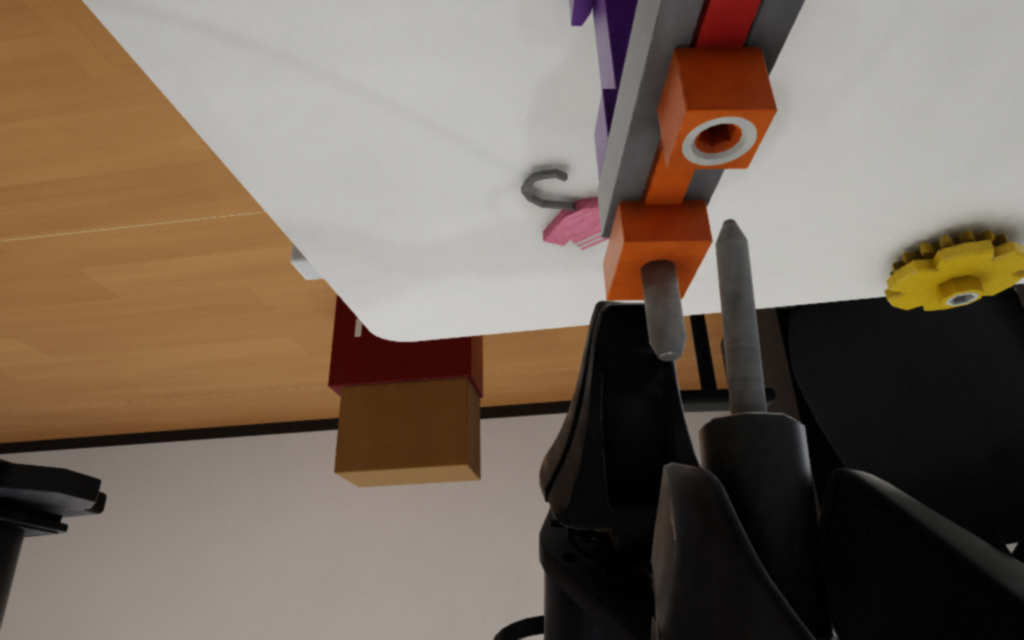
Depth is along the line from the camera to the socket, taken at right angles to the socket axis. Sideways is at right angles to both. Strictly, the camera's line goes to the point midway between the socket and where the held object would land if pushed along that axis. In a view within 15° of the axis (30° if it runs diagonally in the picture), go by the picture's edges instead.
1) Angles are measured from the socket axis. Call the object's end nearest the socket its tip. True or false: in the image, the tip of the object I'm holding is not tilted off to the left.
True

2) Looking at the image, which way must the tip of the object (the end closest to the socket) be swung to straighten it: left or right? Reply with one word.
left

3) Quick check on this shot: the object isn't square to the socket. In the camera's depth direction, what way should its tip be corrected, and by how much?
Away from the camera, 2°

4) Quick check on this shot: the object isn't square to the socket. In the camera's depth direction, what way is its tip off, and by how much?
Toward the camera, 2°

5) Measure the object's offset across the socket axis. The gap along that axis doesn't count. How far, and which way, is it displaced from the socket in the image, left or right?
1 mm left

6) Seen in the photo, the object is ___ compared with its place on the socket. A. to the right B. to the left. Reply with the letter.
B
